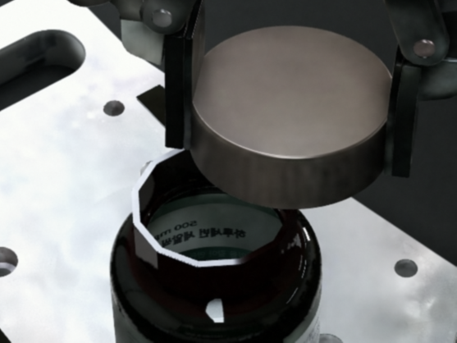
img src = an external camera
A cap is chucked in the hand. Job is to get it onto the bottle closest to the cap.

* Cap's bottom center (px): [289, 140]
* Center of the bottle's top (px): [213, 201]
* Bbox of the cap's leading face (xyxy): [188, 75, 390, 209]
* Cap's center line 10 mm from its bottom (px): [290, 111]
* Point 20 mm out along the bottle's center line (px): [212, 155]
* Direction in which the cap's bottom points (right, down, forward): [0.00, 0.75, 0.67]
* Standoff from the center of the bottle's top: 37 mm
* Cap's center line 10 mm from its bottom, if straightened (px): [290, 114]
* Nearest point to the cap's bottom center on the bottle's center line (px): [211, 114]
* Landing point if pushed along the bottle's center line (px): [288, 227]
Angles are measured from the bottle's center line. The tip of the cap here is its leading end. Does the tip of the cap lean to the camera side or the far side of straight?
It leans to the camera side, by 6°.
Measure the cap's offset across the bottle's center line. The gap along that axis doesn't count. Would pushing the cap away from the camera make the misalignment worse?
No
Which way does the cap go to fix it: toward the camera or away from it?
Away from the camera, 10 mm.
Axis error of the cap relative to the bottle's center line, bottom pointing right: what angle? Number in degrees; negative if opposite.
-1
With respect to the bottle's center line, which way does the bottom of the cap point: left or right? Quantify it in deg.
Left, 1 degree
